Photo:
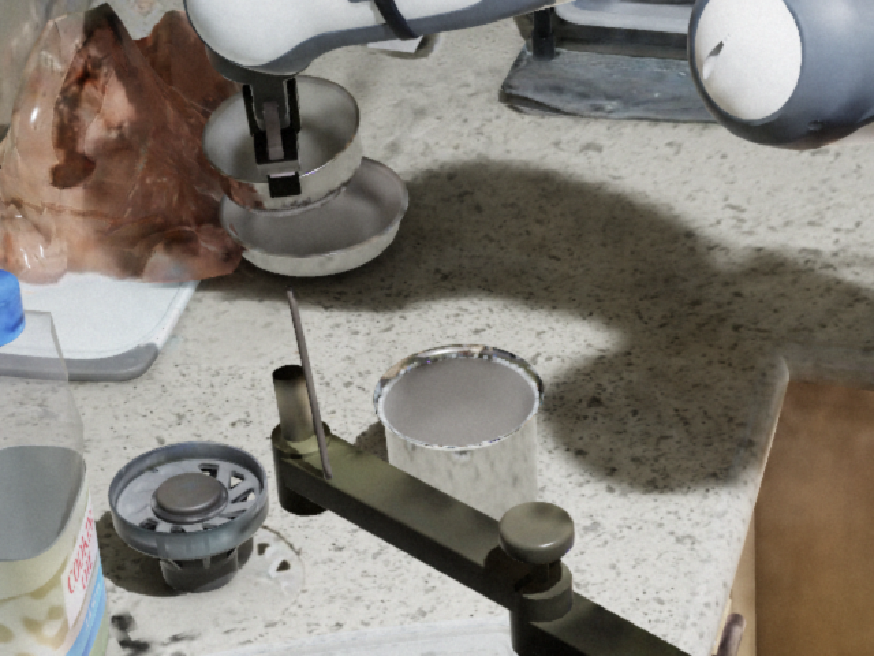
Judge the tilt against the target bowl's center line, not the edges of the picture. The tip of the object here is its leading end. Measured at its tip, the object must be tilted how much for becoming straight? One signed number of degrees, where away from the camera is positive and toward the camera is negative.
-8°

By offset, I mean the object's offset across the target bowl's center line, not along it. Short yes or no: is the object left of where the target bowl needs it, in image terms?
Yes

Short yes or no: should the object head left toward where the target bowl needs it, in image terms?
No

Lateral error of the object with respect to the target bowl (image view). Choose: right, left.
Left

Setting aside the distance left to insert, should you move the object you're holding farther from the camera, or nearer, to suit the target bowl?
Nearer

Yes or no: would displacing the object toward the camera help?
Yes

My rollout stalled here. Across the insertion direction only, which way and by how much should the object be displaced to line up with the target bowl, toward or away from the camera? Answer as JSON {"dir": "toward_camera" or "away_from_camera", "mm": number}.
{"dir": "toward_camera", "mm": 11.5}

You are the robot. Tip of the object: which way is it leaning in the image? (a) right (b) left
a

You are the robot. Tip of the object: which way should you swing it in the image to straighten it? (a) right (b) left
b

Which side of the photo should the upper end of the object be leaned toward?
The right.
